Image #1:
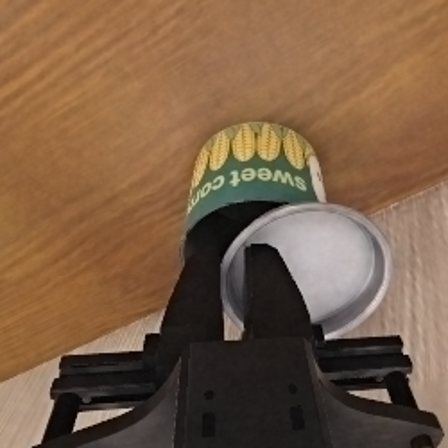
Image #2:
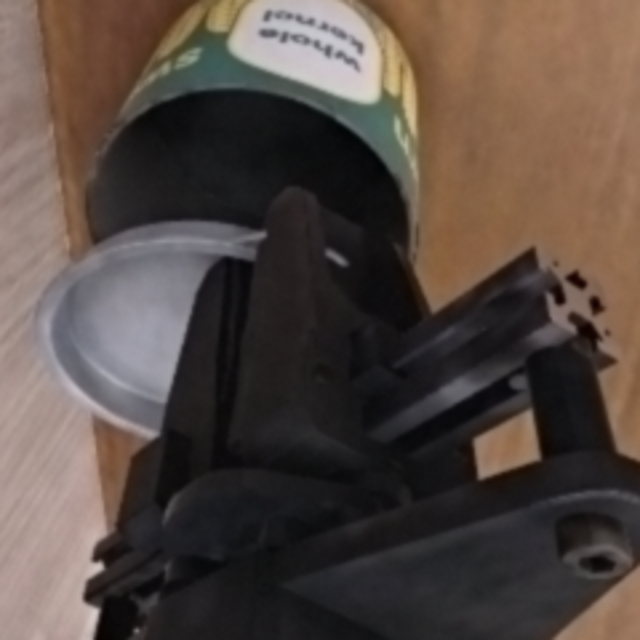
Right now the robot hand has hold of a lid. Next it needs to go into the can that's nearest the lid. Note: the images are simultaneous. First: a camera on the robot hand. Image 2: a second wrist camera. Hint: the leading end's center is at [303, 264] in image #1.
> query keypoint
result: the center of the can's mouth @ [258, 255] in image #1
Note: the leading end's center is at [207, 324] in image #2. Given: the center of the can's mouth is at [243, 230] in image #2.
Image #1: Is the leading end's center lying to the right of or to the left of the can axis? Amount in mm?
right, 17.8 mm
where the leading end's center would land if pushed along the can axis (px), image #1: [300, 246]
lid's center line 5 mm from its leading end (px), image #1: [305, 273]
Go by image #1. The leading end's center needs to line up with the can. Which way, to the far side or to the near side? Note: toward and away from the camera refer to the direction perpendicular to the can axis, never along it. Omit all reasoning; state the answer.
far side
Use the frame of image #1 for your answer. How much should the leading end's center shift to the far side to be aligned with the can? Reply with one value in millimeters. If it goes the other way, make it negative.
+3.4
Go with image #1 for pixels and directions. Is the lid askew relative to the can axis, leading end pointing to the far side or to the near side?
far side
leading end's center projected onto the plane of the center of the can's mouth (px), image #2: [216, 295]
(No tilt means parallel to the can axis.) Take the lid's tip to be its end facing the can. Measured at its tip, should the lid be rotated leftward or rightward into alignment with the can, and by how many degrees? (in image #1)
Rightward, 5.9°
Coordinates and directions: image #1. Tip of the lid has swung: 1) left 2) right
1
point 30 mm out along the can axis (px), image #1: [259, 322]
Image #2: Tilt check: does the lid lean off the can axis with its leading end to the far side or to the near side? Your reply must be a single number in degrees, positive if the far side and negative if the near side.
-8.3
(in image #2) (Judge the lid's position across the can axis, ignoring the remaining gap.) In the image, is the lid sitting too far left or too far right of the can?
Left
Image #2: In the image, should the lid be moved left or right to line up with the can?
Right
